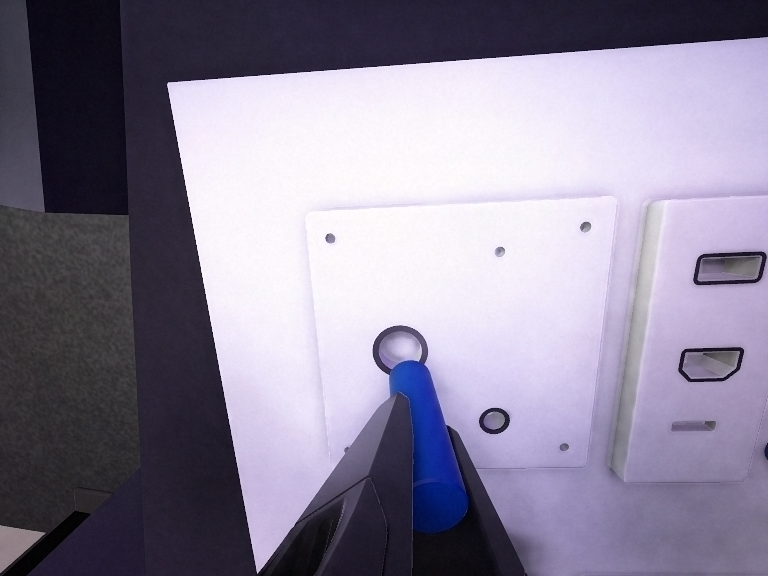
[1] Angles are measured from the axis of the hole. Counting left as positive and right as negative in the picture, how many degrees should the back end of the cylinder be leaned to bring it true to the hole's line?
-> 3°
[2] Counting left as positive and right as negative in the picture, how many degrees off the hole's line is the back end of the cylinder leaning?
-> -3°
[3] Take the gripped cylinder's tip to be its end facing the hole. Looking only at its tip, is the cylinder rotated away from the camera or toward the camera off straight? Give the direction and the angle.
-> Toward the camera, 4°
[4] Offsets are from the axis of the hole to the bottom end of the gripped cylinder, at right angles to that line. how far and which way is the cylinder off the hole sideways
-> 3 mm right
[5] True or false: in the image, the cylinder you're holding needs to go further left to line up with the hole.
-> True
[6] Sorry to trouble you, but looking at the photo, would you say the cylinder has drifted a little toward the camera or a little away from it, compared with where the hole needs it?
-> away
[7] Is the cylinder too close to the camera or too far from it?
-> Too far
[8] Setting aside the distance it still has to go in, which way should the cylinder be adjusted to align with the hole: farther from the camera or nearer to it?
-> Nearer
